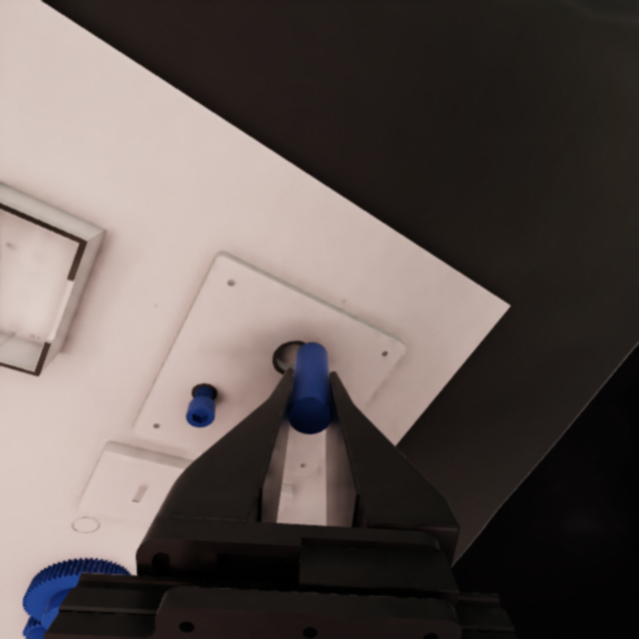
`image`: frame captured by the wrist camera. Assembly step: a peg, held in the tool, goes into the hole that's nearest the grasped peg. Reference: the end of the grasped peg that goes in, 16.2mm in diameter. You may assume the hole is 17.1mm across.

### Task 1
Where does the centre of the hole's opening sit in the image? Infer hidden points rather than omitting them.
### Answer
(293, 358)

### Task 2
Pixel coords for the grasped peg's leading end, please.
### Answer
(312, 356)

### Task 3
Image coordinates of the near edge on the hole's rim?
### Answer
(289, 345)

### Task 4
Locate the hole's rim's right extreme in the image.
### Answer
(309, 354)

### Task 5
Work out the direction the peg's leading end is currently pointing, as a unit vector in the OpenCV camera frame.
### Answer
[-0.01, -0.34, 0.94]

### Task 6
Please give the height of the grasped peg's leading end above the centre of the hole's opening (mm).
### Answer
7.1 mm

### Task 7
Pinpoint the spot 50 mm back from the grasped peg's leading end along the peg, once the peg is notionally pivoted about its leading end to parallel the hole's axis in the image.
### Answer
(335, 428)

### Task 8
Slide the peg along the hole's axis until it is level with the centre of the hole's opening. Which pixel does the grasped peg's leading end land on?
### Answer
(309, 349)

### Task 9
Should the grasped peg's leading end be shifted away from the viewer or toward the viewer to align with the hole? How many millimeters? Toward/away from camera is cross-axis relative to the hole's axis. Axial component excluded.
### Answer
Away, 3.0 mm

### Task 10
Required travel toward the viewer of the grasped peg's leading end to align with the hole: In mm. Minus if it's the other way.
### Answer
-3.0

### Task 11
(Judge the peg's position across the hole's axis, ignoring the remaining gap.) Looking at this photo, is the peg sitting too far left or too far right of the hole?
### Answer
It's sitting too far right.

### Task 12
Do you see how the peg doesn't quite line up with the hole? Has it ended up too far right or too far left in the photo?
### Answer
It's ended up too far right.

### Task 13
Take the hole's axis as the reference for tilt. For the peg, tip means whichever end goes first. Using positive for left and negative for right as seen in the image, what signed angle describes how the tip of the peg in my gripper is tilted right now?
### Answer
-9°

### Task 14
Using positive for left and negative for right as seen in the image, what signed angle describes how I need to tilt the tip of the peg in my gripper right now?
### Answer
9°

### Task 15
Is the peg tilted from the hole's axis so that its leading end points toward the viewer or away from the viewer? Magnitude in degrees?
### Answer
Away, 9 deg
